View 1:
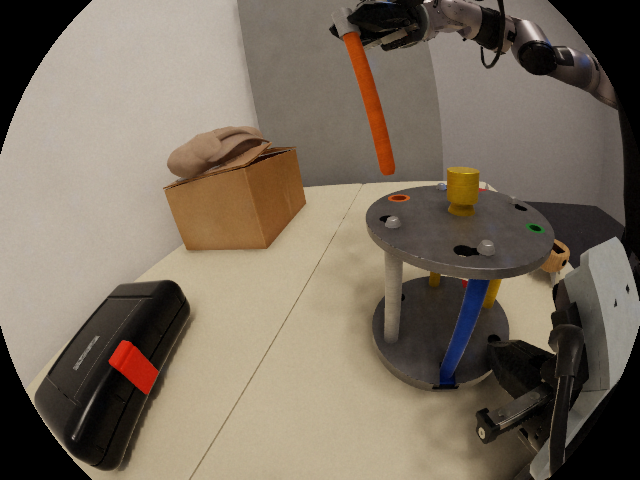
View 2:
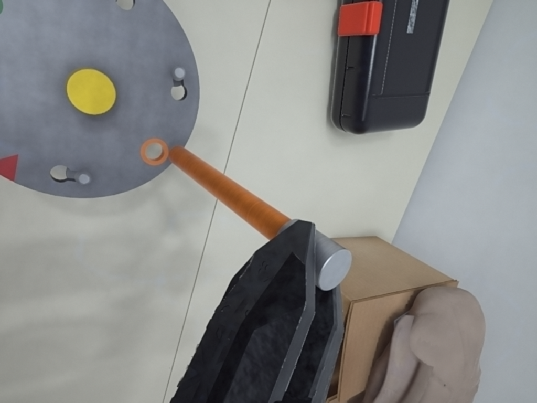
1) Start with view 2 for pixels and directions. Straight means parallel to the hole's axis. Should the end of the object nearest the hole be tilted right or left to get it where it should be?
right
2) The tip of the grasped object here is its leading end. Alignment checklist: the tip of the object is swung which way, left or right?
left
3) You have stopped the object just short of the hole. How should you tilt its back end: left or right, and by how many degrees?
Left, 5°
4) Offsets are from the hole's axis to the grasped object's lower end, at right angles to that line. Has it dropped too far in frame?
No
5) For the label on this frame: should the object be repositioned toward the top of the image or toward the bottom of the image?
Bottom
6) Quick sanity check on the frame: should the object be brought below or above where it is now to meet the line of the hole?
Below
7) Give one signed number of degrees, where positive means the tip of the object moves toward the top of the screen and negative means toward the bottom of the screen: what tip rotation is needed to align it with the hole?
-4
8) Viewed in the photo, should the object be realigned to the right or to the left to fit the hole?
Left
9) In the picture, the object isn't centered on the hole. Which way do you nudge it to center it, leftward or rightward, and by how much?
Leftward, 8.0 mm
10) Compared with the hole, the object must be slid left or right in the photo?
Left
